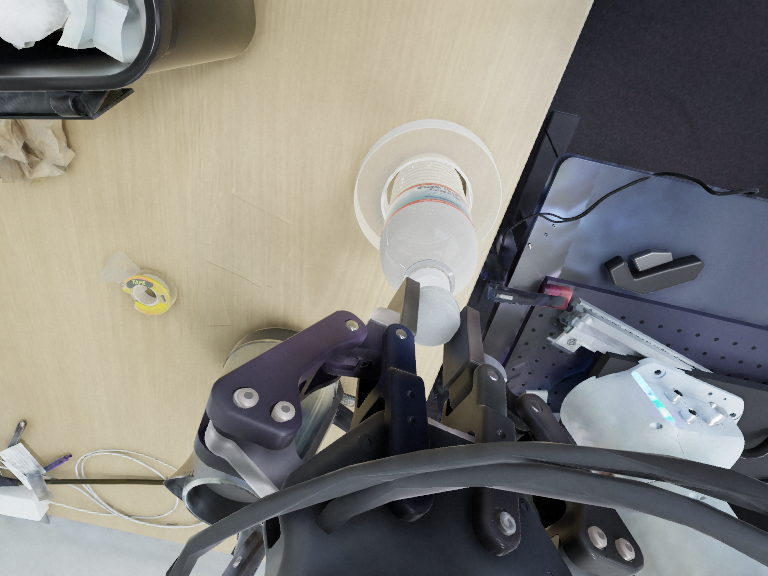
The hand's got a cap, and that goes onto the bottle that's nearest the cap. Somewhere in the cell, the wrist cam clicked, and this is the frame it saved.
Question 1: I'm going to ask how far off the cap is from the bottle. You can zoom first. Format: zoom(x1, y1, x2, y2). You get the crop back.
zoom(360, 230, 480, 350)
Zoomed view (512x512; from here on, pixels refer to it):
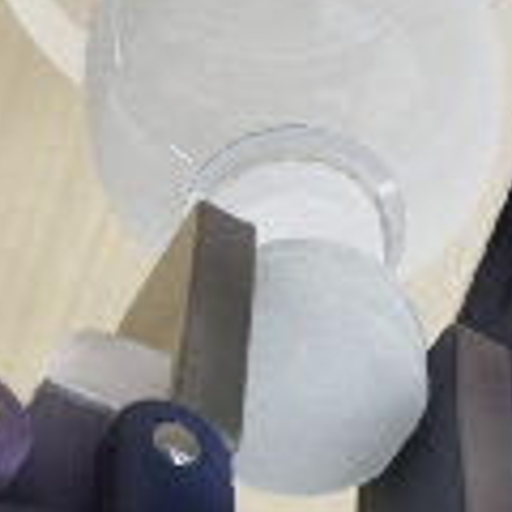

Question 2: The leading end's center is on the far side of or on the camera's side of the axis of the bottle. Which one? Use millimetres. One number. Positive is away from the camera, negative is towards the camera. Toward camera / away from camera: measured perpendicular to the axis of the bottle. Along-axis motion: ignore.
-2.1

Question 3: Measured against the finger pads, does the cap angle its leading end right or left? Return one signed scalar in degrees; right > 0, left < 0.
0

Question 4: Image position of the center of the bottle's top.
(294, 272)

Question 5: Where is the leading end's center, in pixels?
(298, 346)

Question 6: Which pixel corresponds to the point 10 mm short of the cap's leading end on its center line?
(302, 393)

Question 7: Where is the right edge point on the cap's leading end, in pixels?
(423, 342)

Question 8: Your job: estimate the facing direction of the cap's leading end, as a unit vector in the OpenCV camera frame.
[0.07, -0.46, 0.88]

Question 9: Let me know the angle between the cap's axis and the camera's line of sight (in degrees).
31 degrees

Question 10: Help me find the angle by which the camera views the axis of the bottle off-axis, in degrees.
31 degrees

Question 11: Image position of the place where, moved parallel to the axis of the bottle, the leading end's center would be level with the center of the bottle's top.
(297, 258)

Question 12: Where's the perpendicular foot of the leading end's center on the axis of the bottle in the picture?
(296, 361)

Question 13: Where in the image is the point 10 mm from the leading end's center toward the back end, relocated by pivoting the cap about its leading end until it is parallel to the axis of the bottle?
(300, 397)
